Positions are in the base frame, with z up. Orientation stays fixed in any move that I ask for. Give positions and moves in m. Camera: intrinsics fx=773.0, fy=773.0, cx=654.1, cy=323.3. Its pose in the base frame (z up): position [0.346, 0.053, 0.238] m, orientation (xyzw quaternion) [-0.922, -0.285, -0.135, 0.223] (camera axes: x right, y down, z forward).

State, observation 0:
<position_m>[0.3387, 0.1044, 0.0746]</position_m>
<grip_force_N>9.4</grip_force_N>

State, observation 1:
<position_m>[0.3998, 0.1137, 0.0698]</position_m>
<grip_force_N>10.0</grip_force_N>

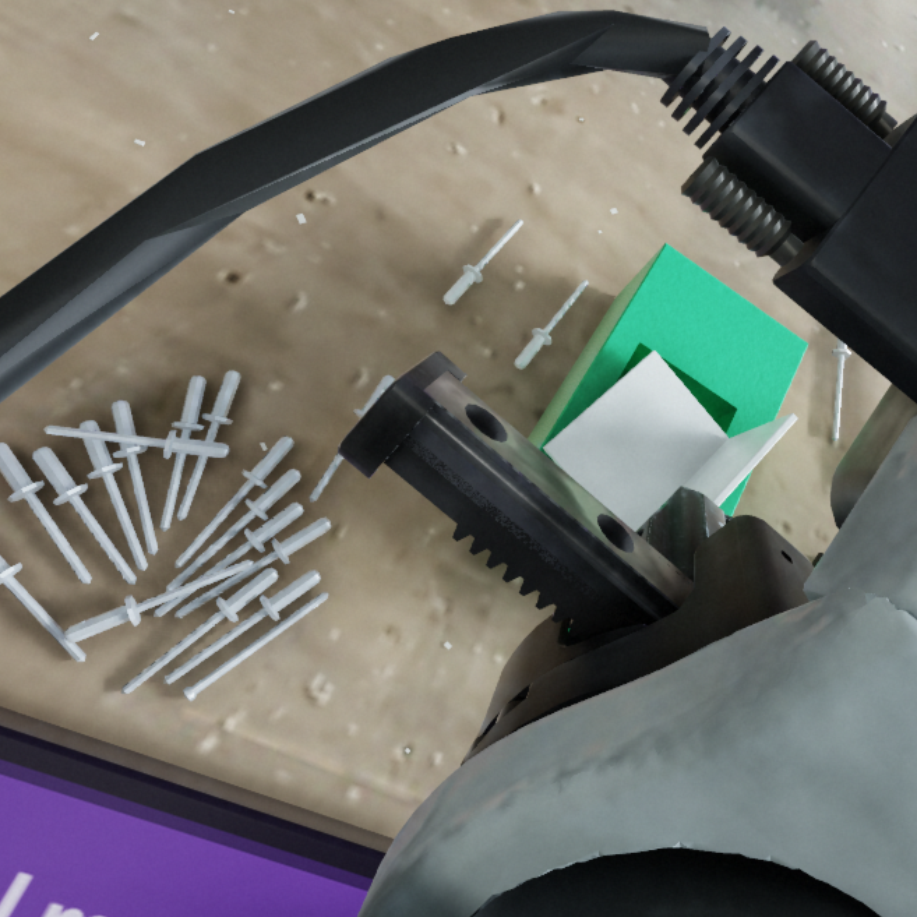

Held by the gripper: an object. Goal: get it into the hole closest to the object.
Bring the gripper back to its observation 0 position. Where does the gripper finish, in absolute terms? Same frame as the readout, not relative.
[0.3387, 0.1044, 0.0746]
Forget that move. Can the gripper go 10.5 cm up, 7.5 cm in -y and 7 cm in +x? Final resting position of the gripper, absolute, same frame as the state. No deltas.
[0.4698, 0.0387, 0.1748]
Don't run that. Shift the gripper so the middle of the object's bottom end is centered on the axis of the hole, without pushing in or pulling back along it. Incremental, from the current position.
[0.0034, 0.0064, 0.0000]
